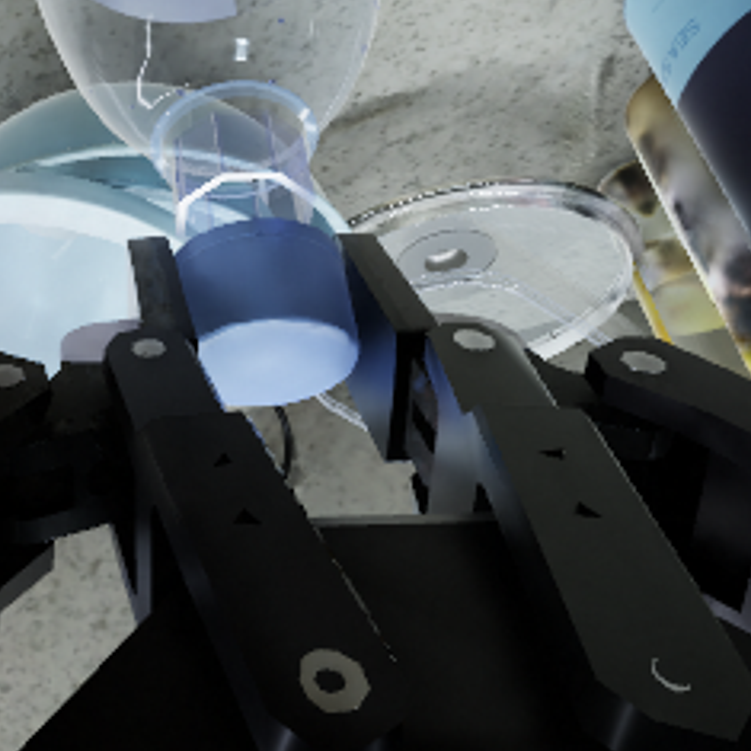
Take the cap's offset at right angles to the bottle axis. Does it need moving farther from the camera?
No.
